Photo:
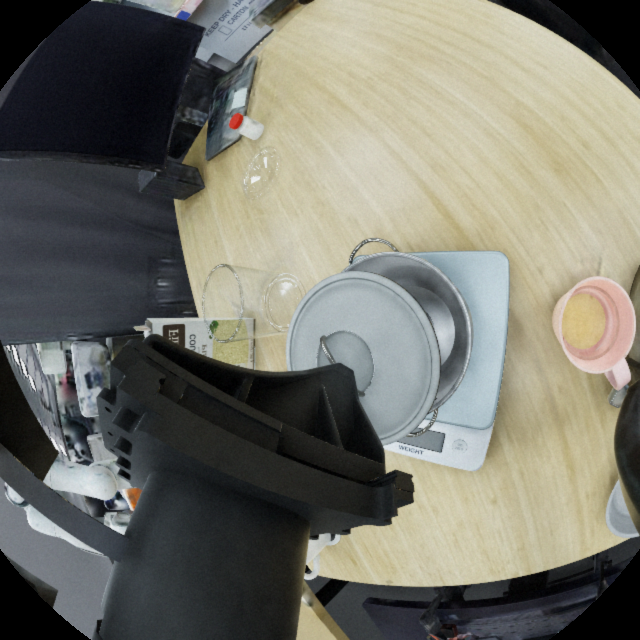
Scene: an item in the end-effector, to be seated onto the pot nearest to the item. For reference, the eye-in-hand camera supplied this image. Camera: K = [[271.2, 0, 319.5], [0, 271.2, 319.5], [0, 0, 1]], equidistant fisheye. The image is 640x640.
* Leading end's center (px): (352, 362)
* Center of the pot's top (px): (384, 339)
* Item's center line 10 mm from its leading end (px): (344, 364)
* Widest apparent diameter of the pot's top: 172 px
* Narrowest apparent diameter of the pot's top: 155 px
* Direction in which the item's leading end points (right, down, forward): [0.63, -0.04, 0.78]
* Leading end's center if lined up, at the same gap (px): (373, 341)
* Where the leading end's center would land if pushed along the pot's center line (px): (364, 358)
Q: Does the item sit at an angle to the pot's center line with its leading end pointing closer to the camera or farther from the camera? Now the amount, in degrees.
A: 0.8° closer
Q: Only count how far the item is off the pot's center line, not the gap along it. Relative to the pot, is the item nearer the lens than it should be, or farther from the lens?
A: Farther
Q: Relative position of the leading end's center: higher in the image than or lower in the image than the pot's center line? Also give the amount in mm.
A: 9 mm lower
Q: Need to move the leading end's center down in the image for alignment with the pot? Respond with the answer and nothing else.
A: No
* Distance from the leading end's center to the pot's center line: 21 mm
